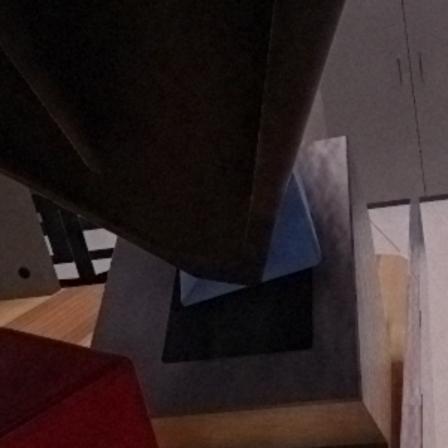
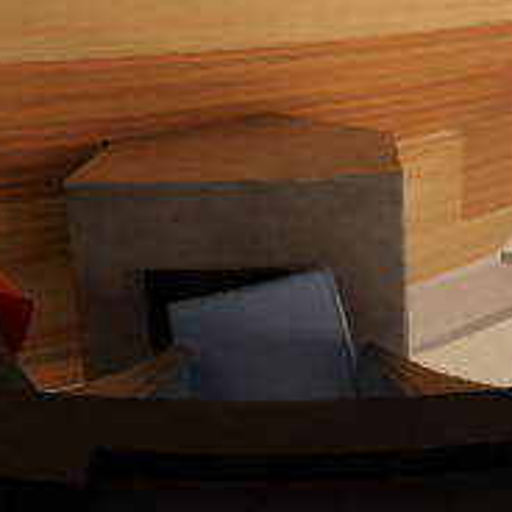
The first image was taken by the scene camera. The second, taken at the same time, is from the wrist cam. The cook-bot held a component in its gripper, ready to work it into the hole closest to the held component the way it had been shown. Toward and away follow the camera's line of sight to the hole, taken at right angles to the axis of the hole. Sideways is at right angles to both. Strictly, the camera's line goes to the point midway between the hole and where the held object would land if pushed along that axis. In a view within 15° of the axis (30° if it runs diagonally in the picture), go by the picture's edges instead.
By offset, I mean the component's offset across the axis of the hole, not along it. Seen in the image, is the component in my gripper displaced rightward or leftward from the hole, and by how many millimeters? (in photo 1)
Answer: Rightward, 7.0 mm

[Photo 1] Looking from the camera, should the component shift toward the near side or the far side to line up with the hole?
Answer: Near side

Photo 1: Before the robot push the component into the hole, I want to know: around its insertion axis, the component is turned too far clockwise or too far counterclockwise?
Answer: Too far counterclockwise

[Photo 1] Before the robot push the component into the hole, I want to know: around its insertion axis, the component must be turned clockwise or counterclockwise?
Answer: Clockwise

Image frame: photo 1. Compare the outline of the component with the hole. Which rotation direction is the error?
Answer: Counterclockwise

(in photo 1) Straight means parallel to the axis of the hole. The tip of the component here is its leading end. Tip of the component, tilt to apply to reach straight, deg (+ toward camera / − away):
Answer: -2°

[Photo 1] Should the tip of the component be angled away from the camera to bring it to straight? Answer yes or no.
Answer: yes

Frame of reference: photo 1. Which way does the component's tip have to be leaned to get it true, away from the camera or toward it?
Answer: Away

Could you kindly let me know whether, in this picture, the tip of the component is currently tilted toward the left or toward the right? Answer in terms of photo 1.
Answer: The tip is tilted toward the left.

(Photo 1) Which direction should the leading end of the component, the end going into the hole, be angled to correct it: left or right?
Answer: right

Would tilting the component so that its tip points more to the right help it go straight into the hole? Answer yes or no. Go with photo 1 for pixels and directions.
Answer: yes
